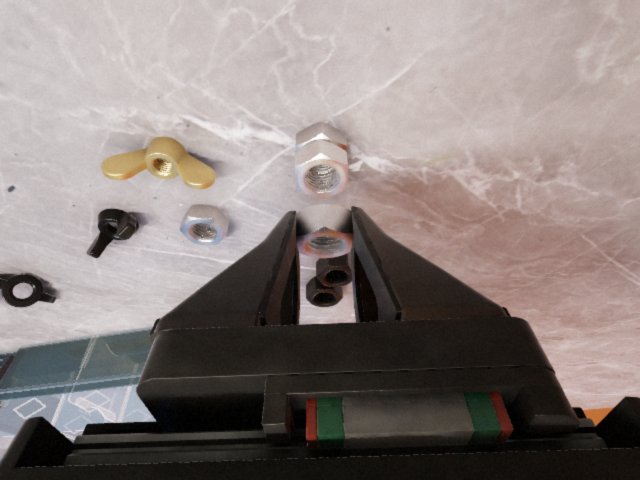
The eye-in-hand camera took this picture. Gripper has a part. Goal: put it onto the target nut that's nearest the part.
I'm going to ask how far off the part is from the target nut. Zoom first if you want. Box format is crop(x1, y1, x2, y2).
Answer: crop(220, 80, 410, 270)
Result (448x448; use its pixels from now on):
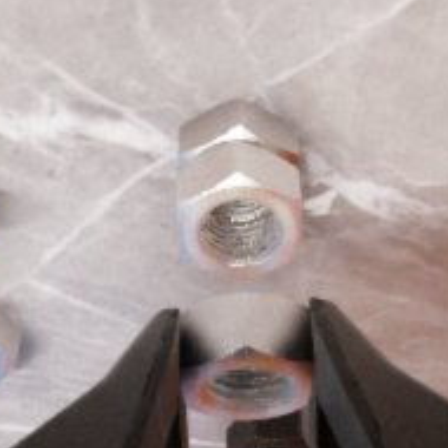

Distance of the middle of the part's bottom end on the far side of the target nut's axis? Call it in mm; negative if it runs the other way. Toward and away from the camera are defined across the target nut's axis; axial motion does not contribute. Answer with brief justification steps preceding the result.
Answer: Leading end at (245, 328), target nut at (239, 234)
Gap along the axis ≈ 27.1 mm
Pushed straight on, it lands at (242, 223)
Its miss has a component of 10.6 px nearer to the camera
Scale that way ≈ 4.14 px/mm
Offset = 10.6 / 4.14 = 2.6 mm
Final answer: -2.6

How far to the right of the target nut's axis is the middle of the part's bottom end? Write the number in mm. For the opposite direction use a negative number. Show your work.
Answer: Leading end at (245, 328), target nut at (239, 234)
Gap along the axis ≈ 27.1 mm
Pushed straight on, it lands at (242, 223)
Its miss has a component of 3.1 px to the right
Scale that way ≈ 5.32 px/mm
Offset = 3.1 / 5.32 = 0.6 mm
Final answer: 0.6

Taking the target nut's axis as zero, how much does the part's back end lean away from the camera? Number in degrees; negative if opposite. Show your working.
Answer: Leading end at (245, 328)
10 mm back along its center line: (247, 382)
If it were straight, that would be at (247, 373)
The difference has a component of 9.9 px further from the camera
At about 4.05 px/mm, that's 9.9 / 4.05 = 2.4 mm
Its back end leans asin(2.4 / 10) = 14° that way, so its leading end points nearer to the camera
Final answer: 14
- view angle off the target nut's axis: 40°
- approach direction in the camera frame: [-0.02, -0.76, 0.65]
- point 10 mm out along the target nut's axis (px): (240, 270)
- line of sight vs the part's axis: 60°
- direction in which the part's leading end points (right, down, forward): [-0.03, -0.89, 0.45]
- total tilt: 14°
